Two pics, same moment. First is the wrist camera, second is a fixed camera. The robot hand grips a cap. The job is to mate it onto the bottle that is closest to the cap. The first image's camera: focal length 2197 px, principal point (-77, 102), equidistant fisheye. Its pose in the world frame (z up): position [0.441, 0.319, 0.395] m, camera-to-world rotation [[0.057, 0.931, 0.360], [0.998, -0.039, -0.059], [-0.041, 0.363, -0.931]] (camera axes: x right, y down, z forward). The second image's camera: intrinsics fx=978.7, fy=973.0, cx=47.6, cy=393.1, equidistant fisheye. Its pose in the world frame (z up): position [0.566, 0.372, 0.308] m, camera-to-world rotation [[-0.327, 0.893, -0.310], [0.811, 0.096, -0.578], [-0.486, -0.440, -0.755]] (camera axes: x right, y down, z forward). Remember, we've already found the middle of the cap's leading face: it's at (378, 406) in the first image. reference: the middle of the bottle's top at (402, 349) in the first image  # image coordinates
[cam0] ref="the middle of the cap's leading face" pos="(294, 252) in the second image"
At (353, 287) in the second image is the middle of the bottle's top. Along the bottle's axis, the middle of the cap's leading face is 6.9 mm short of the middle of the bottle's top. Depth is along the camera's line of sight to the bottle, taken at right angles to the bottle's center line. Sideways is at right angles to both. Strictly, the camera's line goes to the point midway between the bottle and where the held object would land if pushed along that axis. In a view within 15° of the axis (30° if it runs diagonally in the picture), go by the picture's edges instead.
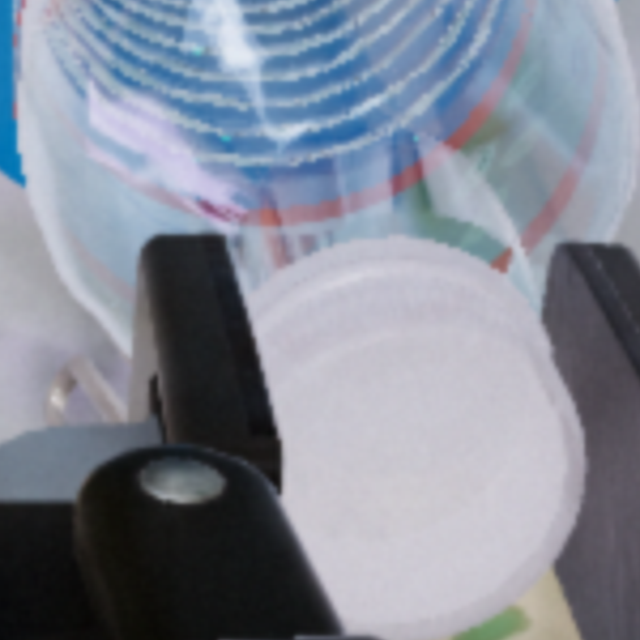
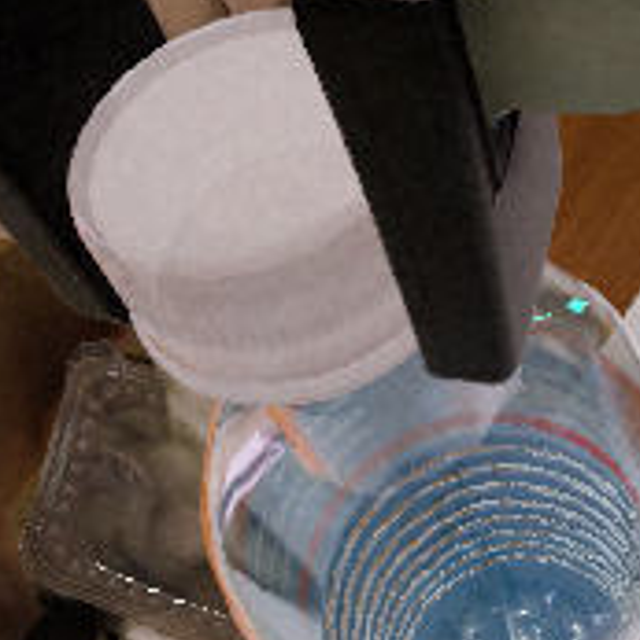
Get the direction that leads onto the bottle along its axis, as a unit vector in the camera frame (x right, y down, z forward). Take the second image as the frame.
[0.49, 0.44, 0.76]
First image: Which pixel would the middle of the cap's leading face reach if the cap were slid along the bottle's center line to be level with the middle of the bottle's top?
(366, 364)
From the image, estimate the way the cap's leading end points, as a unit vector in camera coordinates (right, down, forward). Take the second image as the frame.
[0.46, 0.50, 0.74]
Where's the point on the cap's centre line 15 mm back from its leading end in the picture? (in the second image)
(234, 121)
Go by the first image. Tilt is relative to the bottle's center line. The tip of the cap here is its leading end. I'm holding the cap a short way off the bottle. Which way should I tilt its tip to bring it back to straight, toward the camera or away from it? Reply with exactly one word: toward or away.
toward
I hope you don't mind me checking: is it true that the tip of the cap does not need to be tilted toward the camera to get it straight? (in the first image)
No
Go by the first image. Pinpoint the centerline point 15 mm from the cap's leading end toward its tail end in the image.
(410, 494)
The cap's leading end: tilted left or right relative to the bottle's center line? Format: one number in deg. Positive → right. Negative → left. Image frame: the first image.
-2
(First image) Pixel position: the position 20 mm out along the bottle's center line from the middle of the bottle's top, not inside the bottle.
(444, 476)
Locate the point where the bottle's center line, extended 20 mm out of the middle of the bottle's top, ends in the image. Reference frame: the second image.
(281, 135)
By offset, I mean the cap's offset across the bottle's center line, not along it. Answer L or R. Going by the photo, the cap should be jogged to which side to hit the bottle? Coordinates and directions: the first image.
R
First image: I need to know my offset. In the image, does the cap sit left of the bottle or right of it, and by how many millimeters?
Left of it, 3.1 mm
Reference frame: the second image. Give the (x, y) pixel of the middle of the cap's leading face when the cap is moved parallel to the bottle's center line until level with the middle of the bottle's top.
(318, 297)
